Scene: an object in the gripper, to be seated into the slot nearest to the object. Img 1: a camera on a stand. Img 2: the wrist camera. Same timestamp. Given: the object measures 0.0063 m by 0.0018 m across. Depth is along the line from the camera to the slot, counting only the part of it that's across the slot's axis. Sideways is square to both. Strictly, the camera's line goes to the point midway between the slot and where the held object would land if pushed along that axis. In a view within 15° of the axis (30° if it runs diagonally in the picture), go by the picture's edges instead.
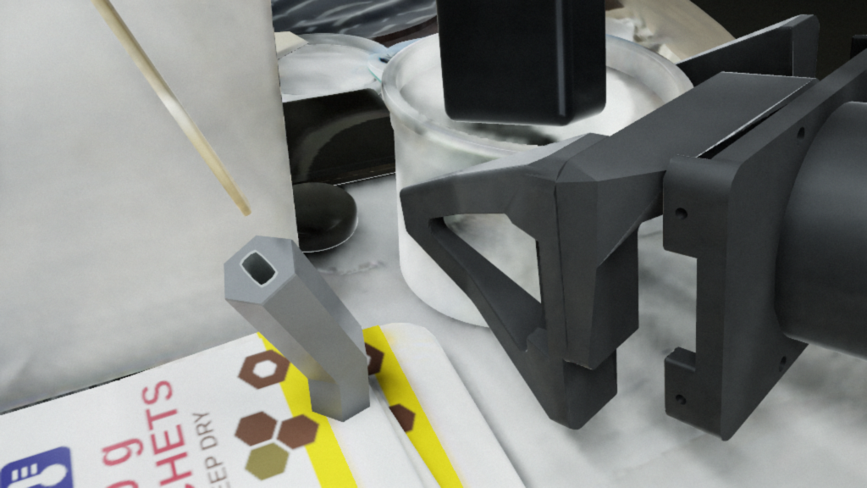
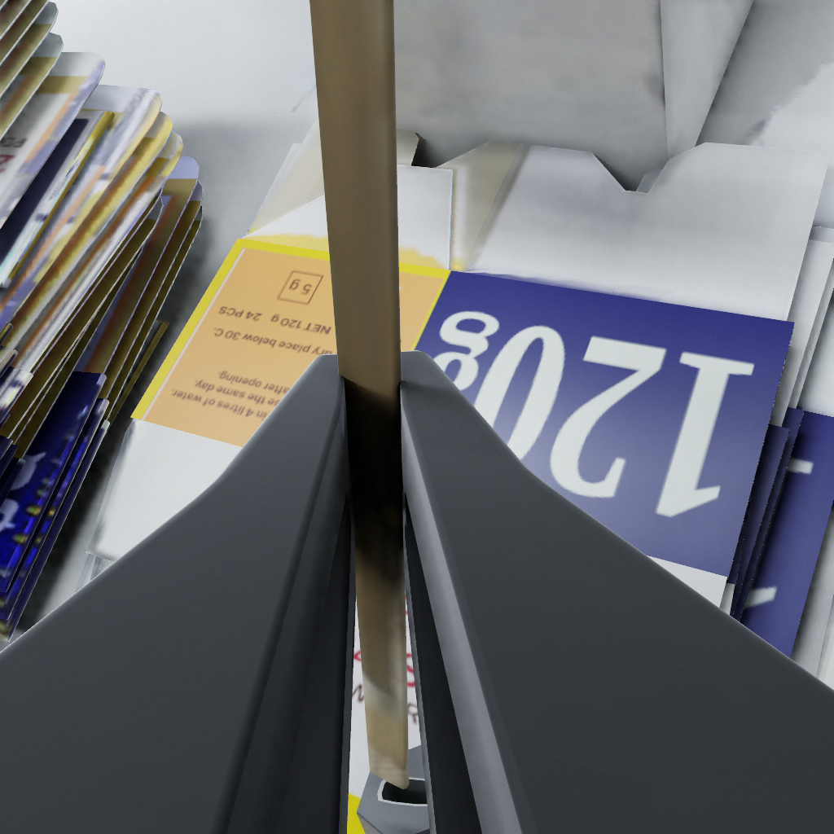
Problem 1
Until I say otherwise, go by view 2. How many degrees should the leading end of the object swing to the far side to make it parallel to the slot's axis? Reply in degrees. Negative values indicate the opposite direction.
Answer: -12

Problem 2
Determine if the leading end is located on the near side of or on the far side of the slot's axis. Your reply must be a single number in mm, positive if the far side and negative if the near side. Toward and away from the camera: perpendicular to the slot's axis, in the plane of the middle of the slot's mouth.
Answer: -5.8

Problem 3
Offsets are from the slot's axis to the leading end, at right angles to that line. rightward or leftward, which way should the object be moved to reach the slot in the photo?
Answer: rightward

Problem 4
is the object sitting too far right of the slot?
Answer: no

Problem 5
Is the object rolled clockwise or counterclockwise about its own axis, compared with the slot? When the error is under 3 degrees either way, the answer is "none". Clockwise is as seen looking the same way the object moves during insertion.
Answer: clockwise

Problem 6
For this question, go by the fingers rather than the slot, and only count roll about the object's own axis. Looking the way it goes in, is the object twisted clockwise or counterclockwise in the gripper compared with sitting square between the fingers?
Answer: It's twisted clockwise in the gripper.

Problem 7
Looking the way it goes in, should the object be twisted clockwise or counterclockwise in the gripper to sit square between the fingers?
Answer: It should be twisted counterclockwise in the gripper.

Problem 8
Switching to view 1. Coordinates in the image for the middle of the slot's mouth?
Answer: (258, 268)

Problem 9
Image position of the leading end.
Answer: (245, 207)

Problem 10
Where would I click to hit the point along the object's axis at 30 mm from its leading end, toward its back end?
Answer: (150, 72)

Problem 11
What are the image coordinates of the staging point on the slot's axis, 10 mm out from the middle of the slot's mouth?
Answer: (233, 240)

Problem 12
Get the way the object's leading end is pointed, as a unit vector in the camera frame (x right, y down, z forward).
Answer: [0.37, 0.71, 0.60]

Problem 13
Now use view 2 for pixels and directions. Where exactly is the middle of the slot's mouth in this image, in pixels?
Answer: (408, 791)

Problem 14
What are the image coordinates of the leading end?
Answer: (389, 775)

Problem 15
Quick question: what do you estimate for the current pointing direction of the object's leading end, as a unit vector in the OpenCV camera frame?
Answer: [0.00, 0.75, 0.66]

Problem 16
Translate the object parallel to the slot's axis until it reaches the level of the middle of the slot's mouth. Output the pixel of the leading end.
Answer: (408, 826)

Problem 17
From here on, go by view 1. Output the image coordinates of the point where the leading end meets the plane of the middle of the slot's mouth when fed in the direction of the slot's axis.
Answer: (276, 244)

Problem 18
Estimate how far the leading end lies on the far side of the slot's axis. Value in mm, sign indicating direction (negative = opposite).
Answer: +1.9

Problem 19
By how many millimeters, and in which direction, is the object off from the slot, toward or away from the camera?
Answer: 1.9 mm away from the camera
